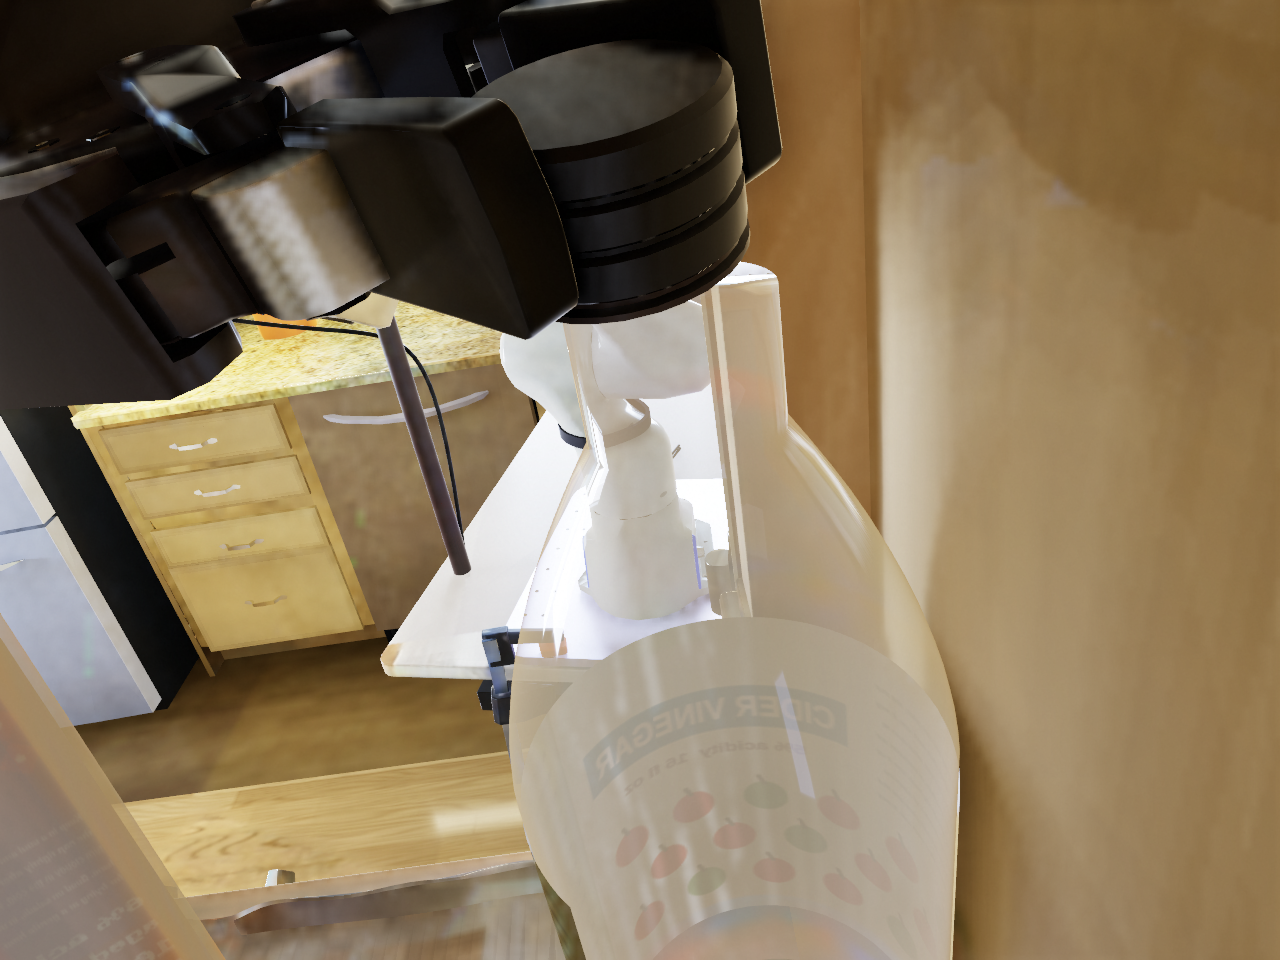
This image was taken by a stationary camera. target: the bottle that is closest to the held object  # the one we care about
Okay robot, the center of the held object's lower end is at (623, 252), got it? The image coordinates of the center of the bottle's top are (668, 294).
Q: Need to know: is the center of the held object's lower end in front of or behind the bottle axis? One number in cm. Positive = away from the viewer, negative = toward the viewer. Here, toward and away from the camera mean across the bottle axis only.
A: 0.5
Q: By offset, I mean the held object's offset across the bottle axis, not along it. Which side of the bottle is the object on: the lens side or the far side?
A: the far side
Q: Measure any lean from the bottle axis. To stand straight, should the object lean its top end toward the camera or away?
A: away
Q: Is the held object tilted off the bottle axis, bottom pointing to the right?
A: yes
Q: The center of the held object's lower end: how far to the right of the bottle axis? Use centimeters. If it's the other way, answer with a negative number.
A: -0.4
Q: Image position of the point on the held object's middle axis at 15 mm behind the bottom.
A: (595, 126)
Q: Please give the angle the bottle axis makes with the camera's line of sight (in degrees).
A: 72°
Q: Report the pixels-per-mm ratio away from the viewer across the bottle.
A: 2.7
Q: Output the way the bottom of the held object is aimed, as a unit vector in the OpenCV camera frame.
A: [0.18, 0.71, 0.68]
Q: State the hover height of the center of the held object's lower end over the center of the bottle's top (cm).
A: 0.4 cm
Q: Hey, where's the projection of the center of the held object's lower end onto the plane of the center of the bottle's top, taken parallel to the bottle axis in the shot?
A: (629, 286)
